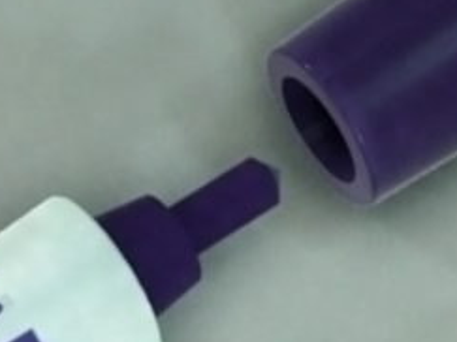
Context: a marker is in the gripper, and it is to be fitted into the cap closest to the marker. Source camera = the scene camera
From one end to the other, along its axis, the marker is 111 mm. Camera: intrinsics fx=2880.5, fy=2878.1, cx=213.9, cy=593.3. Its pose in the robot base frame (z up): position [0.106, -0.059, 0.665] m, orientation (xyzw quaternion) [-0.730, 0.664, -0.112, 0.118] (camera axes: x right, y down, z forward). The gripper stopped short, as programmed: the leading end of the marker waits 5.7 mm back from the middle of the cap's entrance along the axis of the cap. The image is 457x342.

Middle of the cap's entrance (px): (318, 130)
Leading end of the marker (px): (280, 170)
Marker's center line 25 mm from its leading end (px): (50, 315)
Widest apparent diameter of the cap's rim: 125 px
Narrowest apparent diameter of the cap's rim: 37 px
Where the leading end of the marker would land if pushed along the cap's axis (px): (332, 136)
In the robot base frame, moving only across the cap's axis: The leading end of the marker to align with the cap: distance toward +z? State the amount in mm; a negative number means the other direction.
-1.9
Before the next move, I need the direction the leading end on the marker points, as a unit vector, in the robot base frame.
[0.66, -0.74, -0.06]
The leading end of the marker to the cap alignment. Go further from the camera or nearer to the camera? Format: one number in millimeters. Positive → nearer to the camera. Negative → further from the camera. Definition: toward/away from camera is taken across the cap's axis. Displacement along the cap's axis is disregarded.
-2.5
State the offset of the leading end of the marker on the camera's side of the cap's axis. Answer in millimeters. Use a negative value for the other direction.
2.5
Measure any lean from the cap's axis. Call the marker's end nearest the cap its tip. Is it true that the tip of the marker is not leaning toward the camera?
Yes
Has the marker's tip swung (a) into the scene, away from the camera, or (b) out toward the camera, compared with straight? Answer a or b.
a
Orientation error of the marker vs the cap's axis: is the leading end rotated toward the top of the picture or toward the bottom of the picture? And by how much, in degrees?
Down, 1°
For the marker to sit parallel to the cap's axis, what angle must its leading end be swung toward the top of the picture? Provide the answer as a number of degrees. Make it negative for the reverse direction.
1
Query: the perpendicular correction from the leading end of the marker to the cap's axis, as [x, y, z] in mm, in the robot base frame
[1.5, 1.3, -1.9]
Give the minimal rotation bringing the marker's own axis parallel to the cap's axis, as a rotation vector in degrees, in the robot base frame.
[-3, -3, 0]
